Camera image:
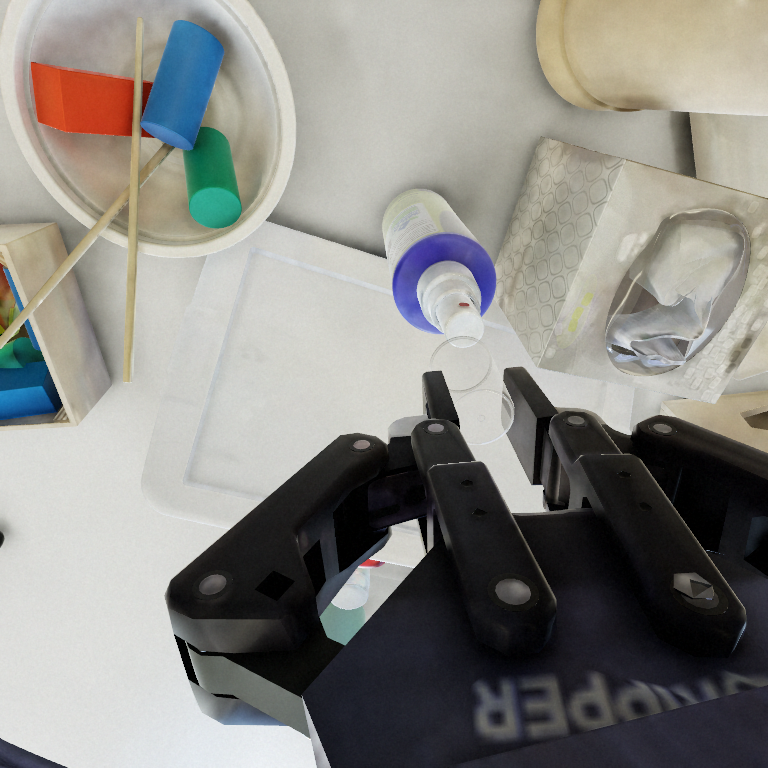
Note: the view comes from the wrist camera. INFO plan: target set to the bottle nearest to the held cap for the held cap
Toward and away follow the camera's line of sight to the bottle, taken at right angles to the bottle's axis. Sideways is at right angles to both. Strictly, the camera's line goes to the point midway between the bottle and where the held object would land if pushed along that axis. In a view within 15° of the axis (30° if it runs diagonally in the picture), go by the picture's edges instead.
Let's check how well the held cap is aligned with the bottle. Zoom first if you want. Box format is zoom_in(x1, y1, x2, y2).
zoom_in(350, 240, 550, 440)
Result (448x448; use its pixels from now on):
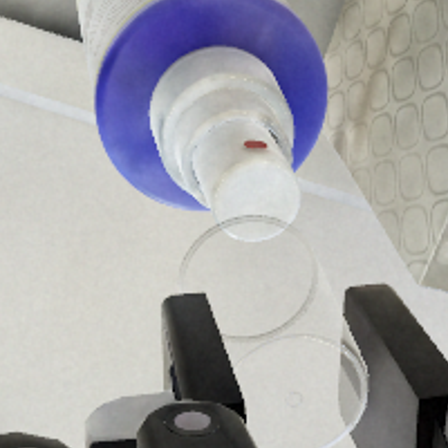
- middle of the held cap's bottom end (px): [248, 279]
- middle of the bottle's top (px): [256, 202]
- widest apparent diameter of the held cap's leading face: 142 px
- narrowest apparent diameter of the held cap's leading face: 123 px
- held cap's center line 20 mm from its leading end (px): [270, 339]
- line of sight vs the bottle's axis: 26°
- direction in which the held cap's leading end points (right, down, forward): [-0.04, -0.47, 0.88]
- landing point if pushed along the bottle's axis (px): [229, 231]

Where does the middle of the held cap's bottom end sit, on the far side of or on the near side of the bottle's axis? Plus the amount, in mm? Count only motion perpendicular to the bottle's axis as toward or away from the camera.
far side, 3 mm

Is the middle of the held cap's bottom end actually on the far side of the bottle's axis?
yes
